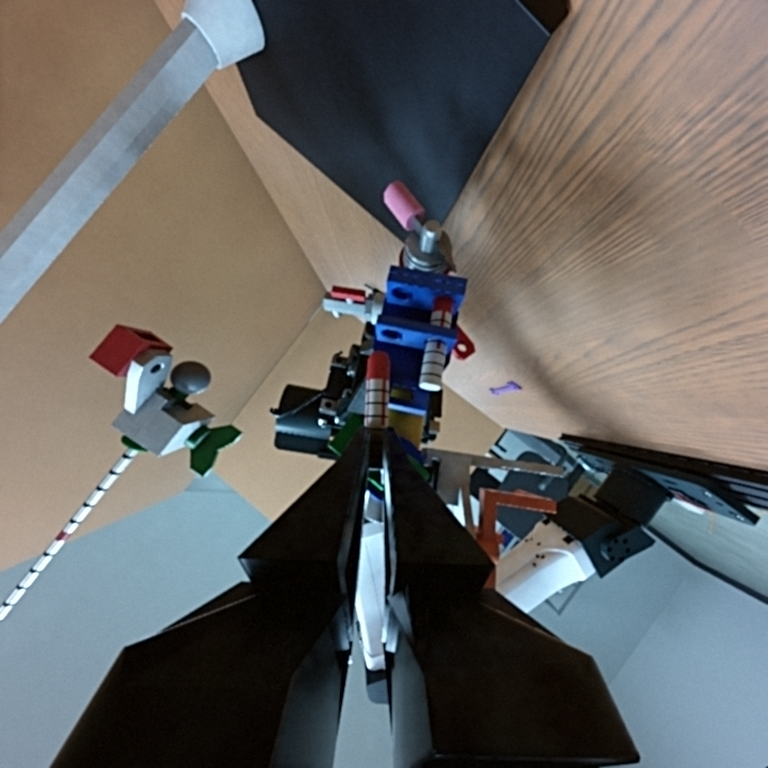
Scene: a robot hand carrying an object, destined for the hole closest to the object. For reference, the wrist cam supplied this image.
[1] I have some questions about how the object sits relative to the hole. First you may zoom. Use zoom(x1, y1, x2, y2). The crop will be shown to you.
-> zoom(300, 300, 480, 480)
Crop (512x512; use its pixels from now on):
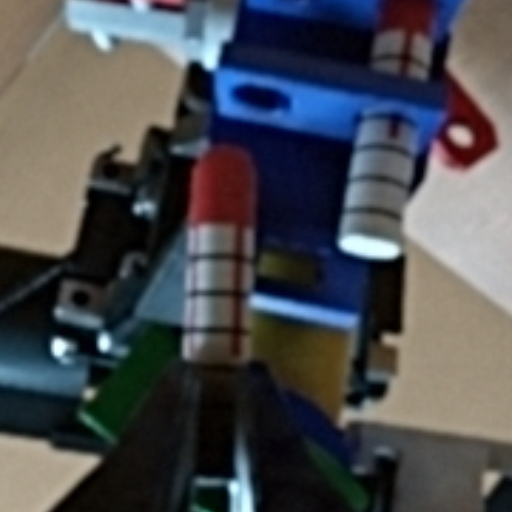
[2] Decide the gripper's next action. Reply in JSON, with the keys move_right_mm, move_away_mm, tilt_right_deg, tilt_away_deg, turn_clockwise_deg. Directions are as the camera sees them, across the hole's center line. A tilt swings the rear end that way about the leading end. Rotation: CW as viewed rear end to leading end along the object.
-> {"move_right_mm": 3.8, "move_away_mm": 5.8, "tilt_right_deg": -10, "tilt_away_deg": 0, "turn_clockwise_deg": 0}
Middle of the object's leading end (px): [224, 152]
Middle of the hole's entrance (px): [262, 99]
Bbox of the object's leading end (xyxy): [198, 143, 251, 161]
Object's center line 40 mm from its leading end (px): [215, 433]
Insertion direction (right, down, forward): [0.21, -0.95, 0.22]
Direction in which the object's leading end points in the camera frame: [0.03, -0.98, 0.21]
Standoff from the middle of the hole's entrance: 12 mm
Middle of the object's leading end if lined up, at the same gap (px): [247, 170]
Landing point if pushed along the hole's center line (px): [241, 78]
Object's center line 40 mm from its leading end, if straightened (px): [162, 426]
